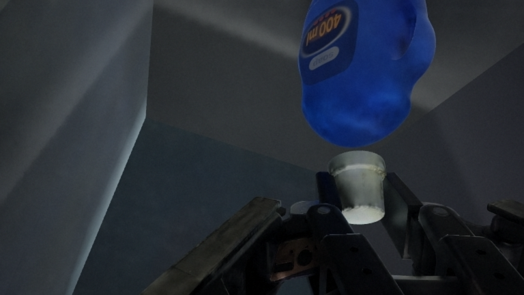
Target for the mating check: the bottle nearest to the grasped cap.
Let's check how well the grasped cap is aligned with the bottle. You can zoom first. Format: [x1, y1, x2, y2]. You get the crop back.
[300, 110, 450, 260]
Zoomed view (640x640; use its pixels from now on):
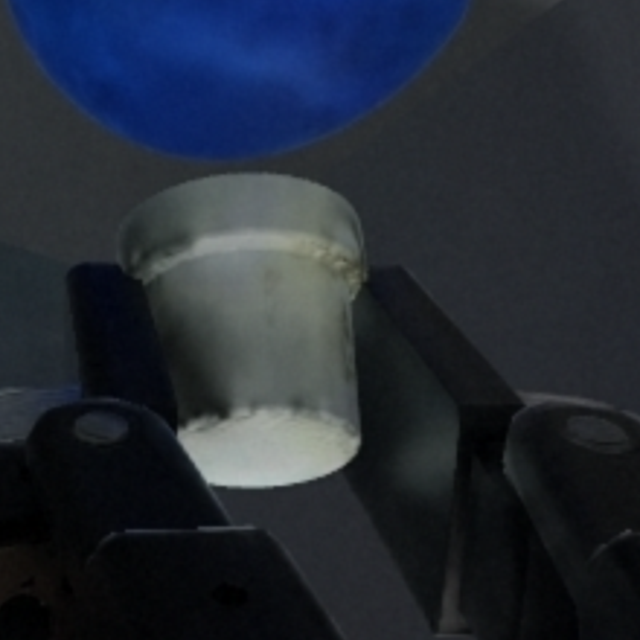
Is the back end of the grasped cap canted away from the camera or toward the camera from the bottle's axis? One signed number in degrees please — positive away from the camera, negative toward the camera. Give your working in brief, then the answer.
If it were straight, the grasped cap would be seen about 61° from end-on
It's seen about 60° from end-on
Its back end leans 61 - 60 = 1° toward the camera, so its leading end points away from the camera
Answer: -1
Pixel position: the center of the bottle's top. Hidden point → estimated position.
(241, 127)
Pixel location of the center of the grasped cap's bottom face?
(235, 235)
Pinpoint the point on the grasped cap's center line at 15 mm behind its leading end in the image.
(249, 362)
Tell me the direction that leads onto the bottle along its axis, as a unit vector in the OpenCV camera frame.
[0.16, -0.85, 0.50]
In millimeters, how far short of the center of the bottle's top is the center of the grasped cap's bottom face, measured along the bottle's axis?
13.7 mm
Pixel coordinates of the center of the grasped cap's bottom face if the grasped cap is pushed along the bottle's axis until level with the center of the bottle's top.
(239, 128)
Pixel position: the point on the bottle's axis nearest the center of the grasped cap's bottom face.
(237, 234)
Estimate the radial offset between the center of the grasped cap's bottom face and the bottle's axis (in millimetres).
0.3
